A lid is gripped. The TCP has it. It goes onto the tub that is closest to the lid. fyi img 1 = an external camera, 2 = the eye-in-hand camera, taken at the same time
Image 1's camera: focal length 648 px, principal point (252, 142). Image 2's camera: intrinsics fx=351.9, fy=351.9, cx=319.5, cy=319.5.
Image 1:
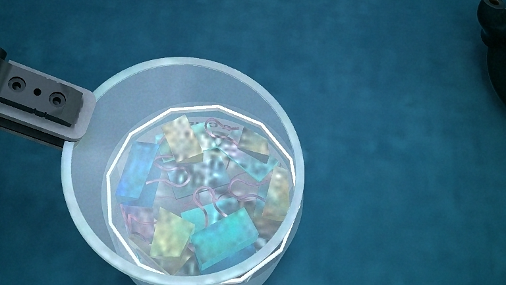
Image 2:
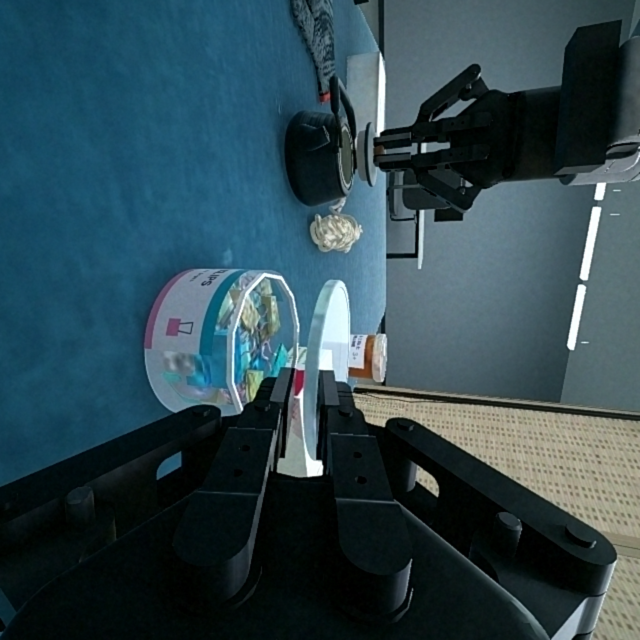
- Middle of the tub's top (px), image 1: (203, 191)
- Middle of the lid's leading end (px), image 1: (185, 167)
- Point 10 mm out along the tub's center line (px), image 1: (203, 183)
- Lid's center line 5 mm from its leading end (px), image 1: (186, 163)
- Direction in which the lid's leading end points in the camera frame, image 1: [-0.18, 0.37, 0.91]
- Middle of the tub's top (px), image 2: (271, 349)
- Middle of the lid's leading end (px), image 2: (326, 367)
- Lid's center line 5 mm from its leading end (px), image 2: (335, 368)
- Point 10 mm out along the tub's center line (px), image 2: (286, 350)
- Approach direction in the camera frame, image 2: [-0.95, -0.04, 0.30]
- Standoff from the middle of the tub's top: 3.9 cm
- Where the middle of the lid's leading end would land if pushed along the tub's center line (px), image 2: (266, 362)
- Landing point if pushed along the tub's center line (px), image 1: (184, 199)
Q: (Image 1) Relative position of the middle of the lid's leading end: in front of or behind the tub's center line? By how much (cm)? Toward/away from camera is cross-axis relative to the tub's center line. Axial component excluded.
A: In front, 0.5 cm
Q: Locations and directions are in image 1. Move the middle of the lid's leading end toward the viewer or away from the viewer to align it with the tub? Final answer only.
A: Away
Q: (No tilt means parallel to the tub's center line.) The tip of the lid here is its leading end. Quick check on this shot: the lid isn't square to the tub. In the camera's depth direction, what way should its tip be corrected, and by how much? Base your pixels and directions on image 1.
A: Toward the camera, 3°
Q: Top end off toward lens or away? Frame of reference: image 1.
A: toward
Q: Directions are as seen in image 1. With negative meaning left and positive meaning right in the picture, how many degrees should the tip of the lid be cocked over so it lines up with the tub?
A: 4°
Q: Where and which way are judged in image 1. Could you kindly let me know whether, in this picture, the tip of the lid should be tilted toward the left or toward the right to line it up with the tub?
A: The tip should be tilted toward the right.
